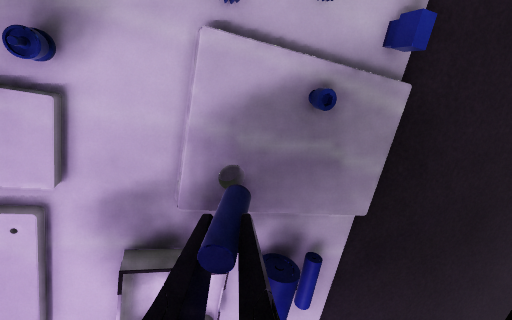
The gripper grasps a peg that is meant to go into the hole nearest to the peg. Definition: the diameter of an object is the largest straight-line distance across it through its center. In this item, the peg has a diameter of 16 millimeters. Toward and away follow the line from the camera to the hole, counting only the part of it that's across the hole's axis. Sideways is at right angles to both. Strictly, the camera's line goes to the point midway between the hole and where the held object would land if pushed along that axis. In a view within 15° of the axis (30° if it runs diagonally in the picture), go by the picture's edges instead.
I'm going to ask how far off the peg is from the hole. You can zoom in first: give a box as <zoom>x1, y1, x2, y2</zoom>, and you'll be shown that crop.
<zoom>160, 140, 300, 280</zoom>
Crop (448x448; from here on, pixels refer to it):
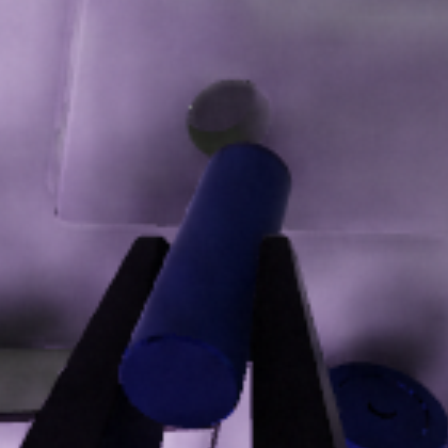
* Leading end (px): [248, 179]
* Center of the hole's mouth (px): [230, 119]
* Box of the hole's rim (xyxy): [187, 79, 271, 158]
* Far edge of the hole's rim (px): [248, 152]
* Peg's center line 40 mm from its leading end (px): [195, 335]
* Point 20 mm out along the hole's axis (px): [254, 162]
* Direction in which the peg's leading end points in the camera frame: [0.12, -0.41, 0.91]
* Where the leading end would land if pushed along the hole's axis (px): [229, 143]

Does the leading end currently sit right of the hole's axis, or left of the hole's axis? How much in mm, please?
Left, 2 mm

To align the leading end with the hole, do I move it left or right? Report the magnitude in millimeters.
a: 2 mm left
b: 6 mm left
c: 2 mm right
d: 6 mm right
c

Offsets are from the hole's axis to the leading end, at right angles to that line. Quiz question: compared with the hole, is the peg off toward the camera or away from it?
Away from it

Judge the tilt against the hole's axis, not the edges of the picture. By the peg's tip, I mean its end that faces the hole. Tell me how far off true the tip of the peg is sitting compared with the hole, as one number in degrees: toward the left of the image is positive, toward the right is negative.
-24.1°
